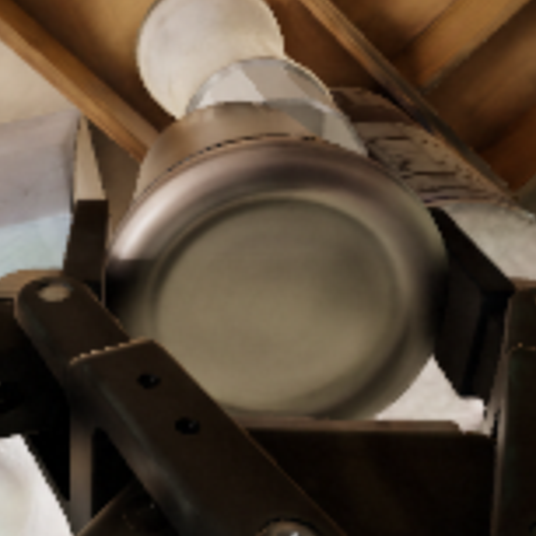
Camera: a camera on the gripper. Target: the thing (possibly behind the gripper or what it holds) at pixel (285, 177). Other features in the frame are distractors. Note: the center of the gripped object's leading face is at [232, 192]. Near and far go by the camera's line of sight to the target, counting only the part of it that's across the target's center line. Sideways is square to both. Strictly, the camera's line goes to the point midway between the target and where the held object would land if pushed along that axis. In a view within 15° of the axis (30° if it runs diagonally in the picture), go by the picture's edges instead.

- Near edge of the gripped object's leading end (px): [189, 110]
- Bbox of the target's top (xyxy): [203, 97, 367, 251]
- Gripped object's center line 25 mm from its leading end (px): [246, 233]
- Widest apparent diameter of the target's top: 168 px
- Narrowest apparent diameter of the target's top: 150 px
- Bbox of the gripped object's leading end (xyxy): [137, 100, 327, 276]
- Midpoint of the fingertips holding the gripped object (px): [249, 233]
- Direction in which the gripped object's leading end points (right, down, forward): [0.00, -0.35, 0.94]
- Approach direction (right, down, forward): [-0.02, -0.36, 0.93]
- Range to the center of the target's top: 20.5 cm
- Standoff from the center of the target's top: 3.9 mm
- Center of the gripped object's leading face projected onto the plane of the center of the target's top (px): [230, 186]

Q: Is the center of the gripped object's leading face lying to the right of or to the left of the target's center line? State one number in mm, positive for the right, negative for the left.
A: -13.7

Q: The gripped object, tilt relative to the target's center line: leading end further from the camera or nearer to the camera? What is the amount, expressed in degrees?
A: 1° further

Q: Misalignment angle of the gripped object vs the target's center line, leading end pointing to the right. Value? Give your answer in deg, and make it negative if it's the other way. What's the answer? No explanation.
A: 1
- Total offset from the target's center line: 14.5 mm
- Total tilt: 1°
